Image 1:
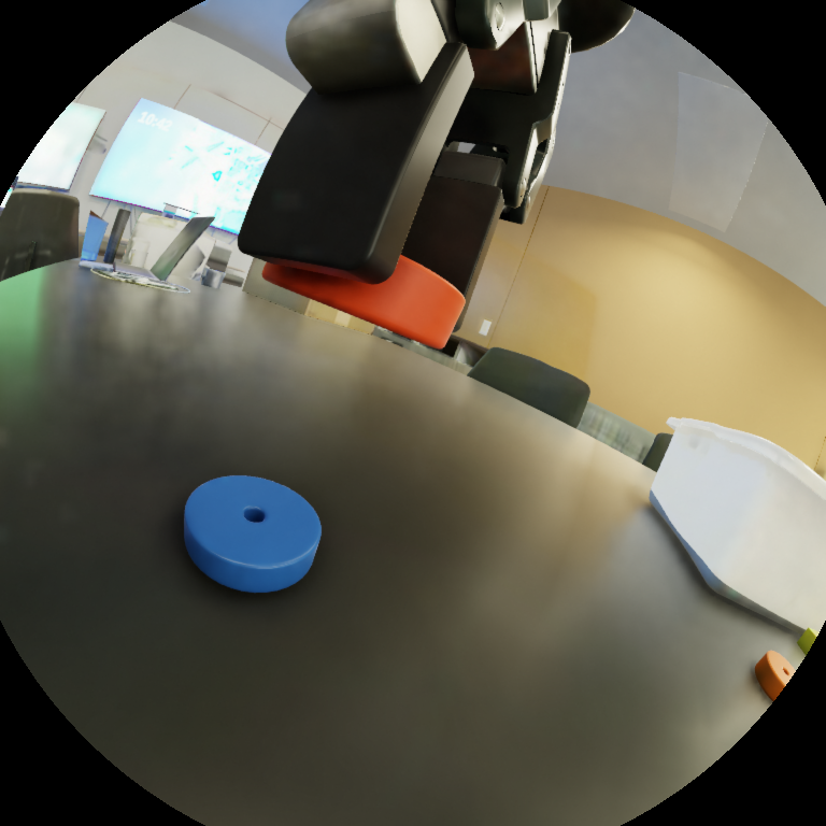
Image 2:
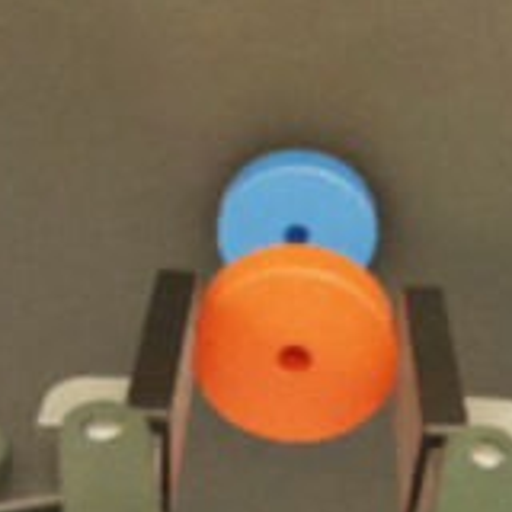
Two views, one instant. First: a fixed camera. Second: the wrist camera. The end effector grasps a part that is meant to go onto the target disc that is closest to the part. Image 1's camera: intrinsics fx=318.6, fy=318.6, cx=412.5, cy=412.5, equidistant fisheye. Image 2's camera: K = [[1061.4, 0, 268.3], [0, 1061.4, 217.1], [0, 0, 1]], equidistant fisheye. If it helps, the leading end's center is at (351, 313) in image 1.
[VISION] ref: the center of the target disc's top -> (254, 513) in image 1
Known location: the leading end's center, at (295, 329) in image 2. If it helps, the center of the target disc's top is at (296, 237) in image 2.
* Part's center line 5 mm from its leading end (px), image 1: (362, 288)
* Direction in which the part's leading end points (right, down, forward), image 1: [-0.39, 0.89, 0.23]
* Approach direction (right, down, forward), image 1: [-0.37, 0.90, 0.22]
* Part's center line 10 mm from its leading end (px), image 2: (294, 361)
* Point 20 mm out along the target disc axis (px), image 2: (296, 284)
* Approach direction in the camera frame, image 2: [0.03, -0.47, 0.88]
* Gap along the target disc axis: 51 mm
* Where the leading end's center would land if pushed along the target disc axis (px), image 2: (297, 197)
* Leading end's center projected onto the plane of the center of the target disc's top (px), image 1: (284, 535)
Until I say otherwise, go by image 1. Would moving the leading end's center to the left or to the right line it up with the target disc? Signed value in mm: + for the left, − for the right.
8
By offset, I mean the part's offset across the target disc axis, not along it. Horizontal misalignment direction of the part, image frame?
right
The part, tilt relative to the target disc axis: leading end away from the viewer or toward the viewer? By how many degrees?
Away, 1°
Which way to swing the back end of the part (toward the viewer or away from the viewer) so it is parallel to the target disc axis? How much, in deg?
Away, 1°
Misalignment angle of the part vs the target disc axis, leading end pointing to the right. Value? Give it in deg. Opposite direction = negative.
-1
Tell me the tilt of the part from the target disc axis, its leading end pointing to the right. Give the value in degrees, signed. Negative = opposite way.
-1
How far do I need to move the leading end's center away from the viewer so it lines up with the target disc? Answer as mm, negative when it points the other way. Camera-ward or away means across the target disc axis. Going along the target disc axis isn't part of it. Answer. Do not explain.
5
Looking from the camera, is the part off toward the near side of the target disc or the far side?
Near side
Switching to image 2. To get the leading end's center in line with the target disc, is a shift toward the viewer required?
No
